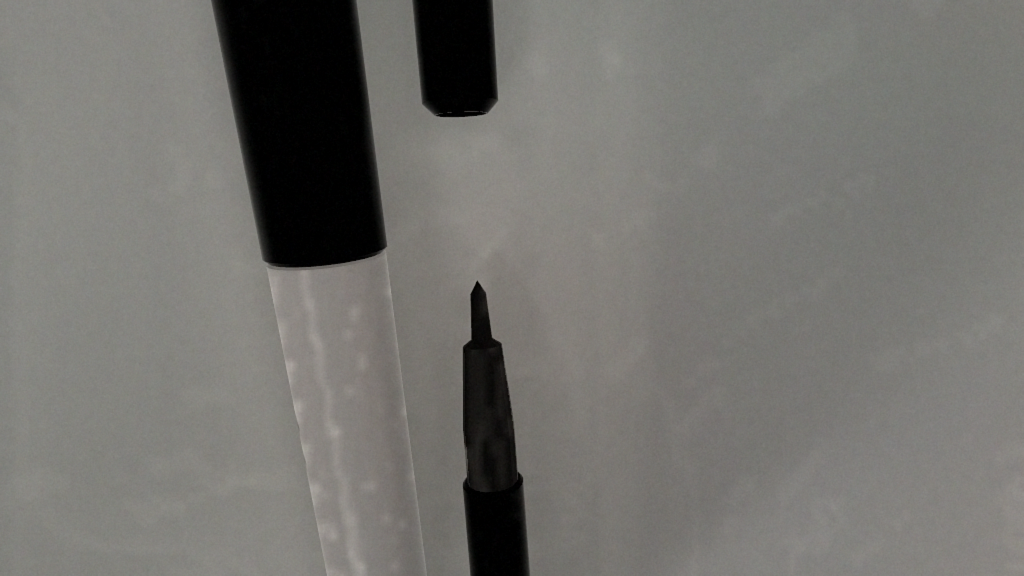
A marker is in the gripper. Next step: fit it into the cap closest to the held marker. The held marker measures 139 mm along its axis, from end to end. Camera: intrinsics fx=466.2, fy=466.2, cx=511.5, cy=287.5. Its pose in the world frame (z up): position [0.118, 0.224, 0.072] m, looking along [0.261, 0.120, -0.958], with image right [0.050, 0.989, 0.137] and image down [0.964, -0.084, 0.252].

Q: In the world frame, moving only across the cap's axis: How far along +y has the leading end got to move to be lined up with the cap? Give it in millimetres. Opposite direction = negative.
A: -0.7
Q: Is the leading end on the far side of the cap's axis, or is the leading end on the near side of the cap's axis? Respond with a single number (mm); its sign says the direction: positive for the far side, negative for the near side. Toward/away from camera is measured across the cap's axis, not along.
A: 1.8
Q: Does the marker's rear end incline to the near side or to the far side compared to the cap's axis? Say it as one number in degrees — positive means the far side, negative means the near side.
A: -10.0
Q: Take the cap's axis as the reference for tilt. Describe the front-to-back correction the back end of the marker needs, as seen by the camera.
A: Leaning away from the camera
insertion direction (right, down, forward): [-0.05, -0.96, -0.26]
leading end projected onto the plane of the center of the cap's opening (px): (465, 115)
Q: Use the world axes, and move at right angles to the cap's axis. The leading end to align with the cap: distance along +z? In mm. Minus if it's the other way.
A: 1.7
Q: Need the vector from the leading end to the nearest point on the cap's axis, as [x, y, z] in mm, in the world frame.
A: [0.0, -0.7, 1.7]
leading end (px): (477, 280)
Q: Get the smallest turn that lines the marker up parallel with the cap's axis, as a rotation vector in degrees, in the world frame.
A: [0, 10, 0]
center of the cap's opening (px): (461, 114)
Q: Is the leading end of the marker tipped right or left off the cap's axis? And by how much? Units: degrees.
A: left, 0.3 deg
